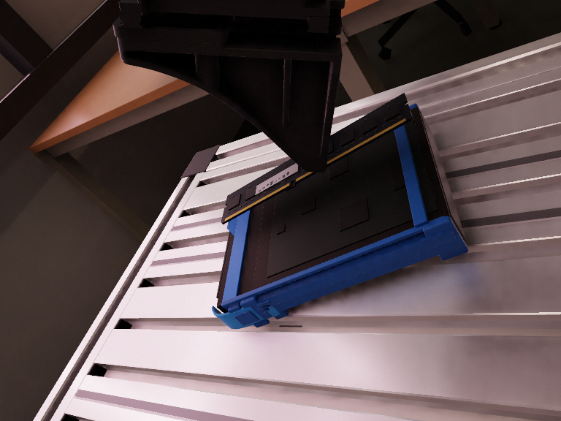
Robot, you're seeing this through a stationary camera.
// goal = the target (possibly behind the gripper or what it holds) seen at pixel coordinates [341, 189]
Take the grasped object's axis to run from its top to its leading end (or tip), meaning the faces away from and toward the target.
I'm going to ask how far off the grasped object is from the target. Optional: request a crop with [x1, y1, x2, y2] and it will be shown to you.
[210, 30, 530, 350]
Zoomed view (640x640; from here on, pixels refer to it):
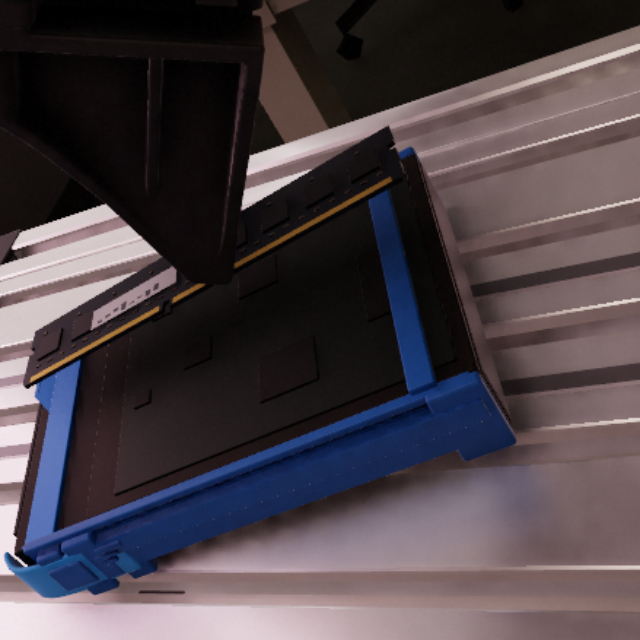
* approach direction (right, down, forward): [0.56, 0.64, 0.53]
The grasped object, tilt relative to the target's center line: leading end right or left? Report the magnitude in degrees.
right, 1.3 deg
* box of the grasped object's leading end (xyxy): [26, 131, 408, 392]
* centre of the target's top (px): (263, 319)
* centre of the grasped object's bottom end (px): (199, 269)
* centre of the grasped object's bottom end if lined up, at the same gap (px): (231, 276)
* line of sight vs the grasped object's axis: 63.3 deg
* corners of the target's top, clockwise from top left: (133, 285), (400, 151), (460, 370), (109, 508)
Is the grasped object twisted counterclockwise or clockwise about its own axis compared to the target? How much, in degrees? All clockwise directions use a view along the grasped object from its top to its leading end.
counterclockwise, 2.0 deg
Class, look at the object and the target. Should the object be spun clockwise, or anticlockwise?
clockwise
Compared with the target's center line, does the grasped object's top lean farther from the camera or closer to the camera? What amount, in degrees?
farther, 3.3 deg
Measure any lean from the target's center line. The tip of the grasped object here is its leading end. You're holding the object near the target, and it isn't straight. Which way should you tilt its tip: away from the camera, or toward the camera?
away
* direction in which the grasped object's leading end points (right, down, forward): [0.59, 0.65, 0.48]
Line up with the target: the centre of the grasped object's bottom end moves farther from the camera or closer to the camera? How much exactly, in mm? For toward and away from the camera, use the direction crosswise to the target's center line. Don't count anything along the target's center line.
closer, 14.3 mm
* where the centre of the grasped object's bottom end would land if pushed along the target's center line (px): (231, 311)
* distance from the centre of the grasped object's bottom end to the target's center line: 15.5 mm
